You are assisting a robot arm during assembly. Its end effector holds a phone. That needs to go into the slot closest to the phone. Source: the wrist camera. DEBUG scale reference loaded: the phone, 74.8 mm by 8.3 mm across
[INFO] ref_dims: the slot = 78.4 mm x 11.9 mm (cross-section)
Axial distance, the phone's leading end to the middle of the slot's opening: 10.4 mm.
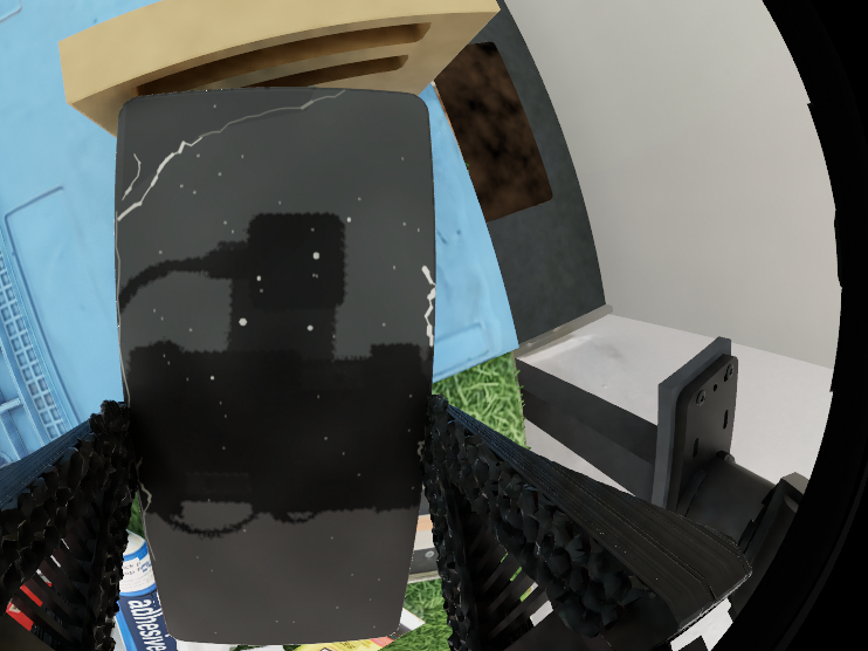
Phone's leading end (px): (273, 91)
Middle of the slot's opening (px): (285, 54)
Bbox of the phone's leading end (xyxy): [127, 84, 415, 105]
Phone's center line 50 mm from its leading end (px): (275, 301)
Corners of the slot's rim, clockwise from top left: (127, 89), (434, 22), (420, 41), (142, 105)
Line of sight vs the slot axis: 64°
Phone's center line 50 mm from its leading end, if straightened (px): (330, 293)
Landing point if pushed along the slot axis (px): (262, 55)

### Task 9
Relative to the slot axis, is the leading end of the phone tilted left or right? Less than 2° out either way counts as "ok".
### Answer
Right

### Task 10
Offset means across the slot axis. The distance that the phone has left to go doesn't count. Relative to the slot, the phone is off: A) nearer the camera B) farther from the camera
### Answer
A

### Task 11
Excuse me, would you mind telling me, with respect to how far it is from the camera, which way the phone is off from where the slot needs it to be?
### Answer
Too near the camera

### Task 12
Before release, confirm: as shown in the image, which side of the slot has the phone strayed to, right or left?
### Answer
Left

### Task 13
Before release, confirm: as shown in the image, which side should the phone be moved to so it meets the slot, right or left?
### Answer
Right

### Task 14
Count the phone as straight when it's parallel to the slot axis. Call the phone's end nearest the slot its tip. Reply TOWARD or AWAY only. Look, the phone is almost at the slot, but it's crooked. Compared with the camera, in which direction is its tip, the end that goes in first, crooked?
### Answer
AWAY

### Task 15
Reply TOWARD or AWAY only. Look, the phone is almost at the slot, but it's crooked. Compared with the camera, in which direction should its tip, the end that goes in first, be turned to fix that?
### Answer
TOWARD
